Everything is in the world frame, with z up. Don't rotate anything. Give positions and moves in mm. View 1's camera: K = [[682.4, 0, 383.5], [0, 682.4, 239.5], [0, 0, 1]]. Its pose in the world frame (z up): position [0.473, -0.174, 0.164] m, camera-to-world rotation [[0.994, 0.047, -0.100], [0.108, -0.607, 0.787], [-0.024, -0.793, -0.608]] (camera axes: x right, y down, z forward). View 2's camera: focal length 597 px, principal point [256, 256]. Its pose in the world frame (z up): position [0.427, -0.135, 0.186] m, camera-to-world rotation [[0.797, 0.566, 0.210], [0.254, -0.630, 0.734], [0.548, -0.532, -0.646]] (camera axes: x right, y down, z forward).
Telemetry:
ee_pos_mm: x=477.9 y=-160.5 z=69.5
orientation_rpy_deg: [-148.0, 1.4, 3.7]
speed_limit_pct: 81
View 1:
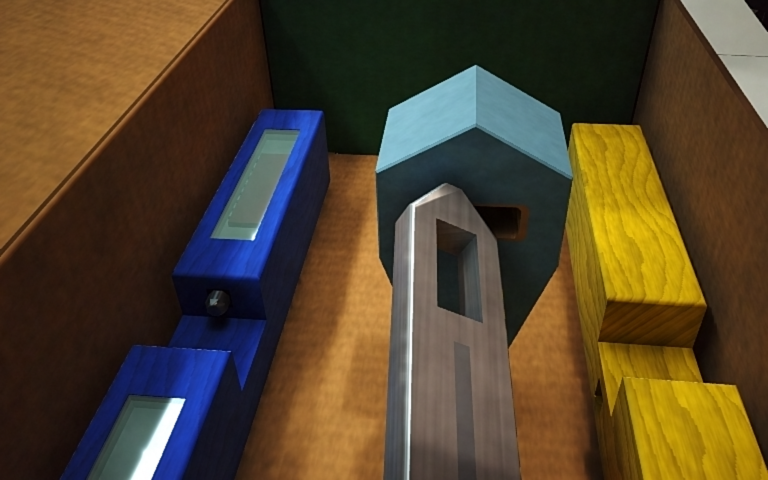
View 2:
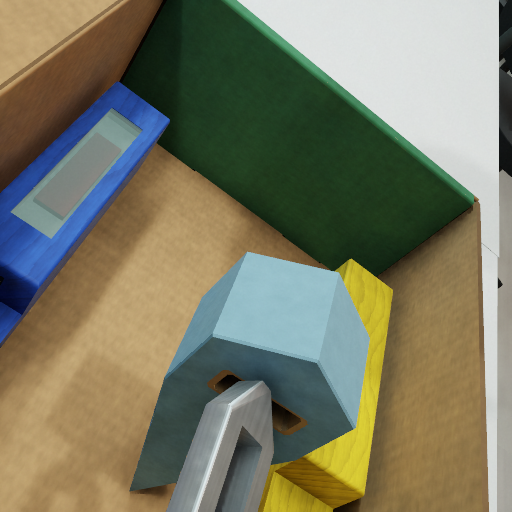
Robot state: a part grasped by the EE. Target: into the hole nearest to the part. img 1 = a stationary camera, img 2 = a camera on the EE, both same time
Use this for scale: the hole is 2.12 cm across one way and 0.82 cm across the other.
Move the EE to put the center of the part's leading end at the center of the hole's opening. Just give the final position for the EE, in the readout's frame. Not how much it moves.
x=483.2 y=-158.9 z=61.9
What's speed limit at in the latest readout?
81%
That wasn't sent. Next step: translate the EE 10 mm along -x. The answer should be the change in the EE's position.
x=-10.0 y=0.0 z=0.0
